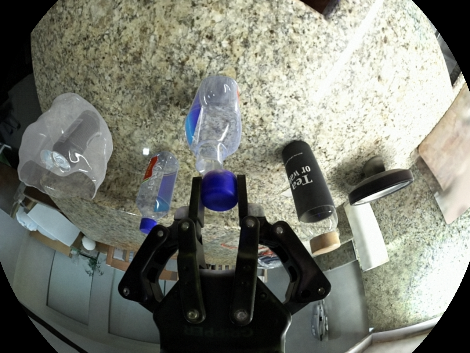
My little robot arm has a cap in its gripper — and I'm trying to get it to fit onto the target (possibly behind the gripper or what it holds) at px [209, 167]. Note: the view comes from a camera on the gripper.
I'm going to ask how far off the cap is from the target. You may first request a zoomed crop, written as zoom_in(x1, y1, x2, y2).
zoom_in(180, 130, 280, 230)
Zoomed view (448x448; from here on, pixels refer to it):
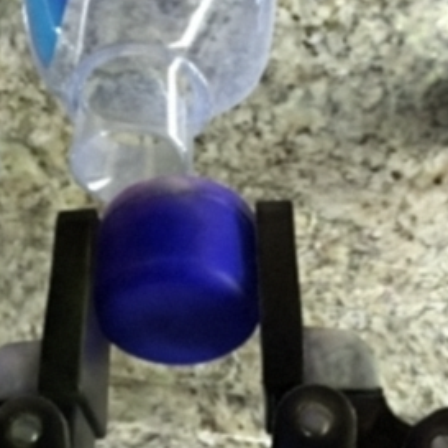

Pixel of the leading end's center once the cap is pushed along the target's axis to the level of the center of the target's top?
(181, 177)

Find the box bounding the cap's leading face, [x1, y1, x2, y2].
[99, 174, 259, 285]

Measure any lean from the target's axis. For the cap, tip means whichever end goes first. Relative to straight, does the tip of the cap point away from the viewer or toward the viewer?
away

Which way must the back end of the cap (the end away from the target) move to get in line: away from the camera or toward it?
Away from the camera

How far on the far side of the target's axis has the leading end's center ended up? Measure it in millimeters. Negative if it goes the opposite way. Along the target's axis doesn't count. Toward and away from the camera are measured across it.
2

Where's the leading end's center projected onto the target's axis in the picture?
(125, 224)

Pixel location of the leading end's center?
(179, 234)

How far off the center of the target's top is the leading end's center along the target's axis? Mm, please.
15 mm

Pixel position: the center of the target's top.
(130, 167)

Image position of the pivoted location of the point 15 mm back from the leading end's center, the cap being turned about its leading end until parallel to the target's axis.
(177, 300)

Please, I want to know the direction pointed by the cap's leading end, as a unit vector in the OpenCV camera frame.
[-0.03, -0.70, 0.71]
